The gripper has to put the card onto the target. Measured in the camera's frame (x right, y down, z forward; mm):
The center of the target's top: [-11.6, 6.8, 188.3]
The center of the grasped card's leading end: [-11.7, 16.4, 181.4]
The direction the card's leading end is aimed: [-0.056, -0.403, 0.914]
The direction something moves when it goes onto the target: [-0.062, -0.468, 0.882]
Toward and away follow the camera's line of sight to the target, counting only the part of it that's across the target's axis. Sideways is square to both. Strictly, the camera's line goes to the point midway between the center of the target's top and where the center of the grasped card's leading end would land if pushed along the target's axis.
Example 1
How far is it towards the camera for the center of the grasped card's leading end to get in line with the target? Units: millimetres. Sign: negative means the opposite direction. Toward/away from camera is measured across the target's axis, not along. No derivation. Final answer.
+5
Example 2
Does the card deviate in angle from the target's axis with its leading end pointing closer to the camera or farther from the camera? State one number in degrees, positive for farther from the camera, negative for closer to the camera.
+4
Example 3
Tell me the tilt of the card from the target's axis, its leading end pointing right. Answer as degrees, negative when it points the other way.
0
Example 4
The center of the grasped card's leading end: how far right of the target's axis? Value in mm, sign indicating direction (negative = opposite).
-1
